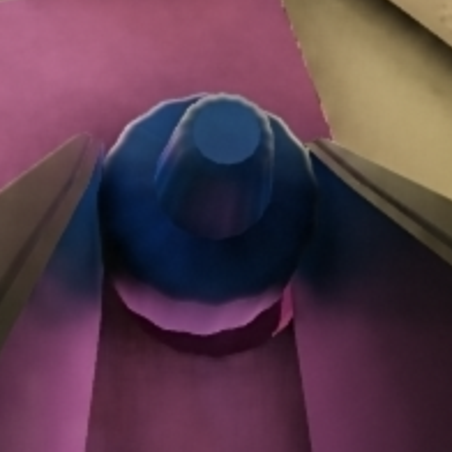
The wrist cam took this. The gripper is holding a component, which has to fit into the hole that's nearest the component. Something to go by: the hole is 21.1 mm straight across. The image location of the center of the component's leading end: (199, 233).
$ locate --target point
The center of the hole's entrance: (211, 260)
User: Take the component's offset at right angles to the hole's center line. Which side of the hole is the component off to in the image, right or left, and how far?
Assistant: Left, 2.0 mm
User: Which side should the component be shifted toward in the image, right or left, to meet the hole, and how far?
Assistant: Right, 2.0 mm
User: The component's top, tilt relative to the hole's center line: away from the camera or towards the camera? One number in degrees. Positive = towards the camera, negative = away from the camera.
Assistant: 4
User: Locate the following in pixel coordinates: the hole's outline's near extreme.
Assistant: (185, 354)
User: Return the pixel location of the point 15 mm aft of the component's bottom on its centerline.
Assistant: (211, 189)
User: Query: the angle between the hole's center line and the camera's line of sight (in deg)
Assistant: 17
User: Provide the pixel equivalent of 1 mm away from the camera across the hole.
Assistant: 8.8
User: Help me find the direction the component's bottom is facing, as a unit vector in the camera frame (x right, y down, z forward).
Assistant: [0.01, 0.46, 0.89]
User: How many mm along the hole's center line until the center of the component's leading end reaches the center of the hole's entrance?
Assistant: 8.8 mm
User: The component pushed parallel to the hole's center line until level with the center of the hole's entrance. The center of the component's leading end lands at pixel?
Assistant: (193, 258)
